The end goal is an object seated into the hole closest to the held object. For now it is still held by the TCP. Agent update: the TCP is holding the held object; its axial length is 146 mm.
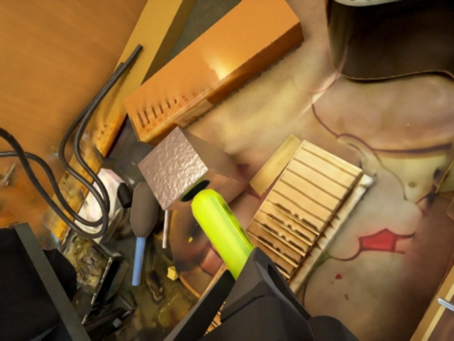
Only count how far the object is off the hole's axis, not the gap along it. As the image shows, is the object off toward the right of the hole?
Yes
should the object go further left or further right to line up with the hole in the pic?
further left
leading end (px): (200, 194)
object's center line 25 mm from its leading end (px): (218, 222)
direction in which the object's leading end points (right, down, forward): [-0.55, -0.74, 0.38]
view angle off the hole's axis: 69°
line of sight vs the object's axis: 69°
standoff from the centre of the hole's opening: 2 mm
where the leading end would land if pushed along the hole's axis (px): (198, 191)
